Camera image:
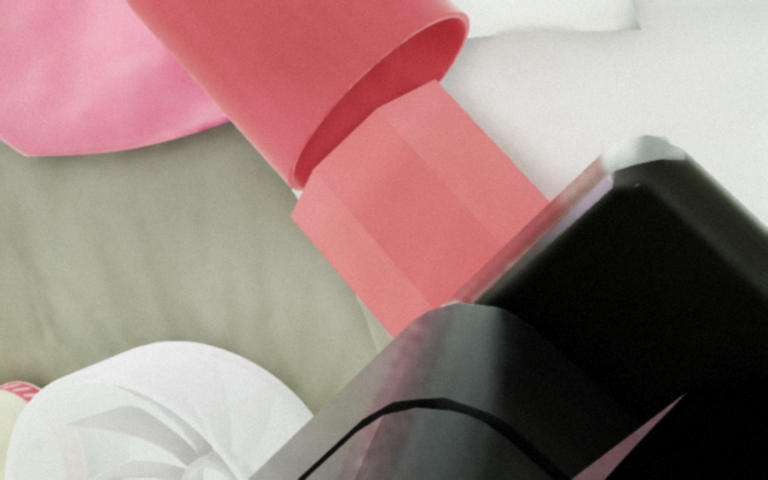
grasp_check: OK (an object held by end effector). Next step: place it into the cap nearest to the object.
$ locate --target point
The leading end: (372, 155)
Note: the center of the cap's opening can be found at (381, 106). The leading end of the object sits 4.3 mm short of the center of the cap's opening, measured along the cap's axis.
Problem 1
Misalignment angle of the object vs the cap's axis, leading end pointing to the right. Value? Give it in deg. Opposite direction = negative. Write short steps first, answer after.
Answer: Leading end at (372, 155)
10 mm back along its center line: (419, 208)
If it were straight, that would be at (421, 207)
The difference has a component of 2.1 px to the left
At about 7.36 px/mm, that's 2.1 / 7.36 = 0.3 mm
Its back end leans asin(0.3 / 10) = 2° that way, so its leading end points to the right
So: 2
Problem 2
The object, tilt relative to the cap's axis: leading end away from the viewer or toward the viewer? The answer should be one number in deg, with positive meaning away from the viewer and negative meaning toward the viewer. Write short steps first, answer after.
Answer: Leading end at (372, 155)
10 mm back along its center line: (419, 208)
If it were straight, that would be at (421, 207)
The difference has a component of 0.6 px toward the viewer
At about 1.11 px/mm, that's 0.6 / 1.11 = 0.5 mm
Its back end leans asin(0.5 / 10) = 3° that way, so its leading end points away from the viewer
So: 3
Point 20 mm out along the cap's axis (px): (480, 209)
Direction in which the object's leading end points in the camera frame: [-0.64, -0.74, 0.21]
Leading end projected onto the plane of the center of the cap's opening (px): (351, 133)
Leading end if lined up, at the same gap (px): (402, 127)
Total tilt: 4°
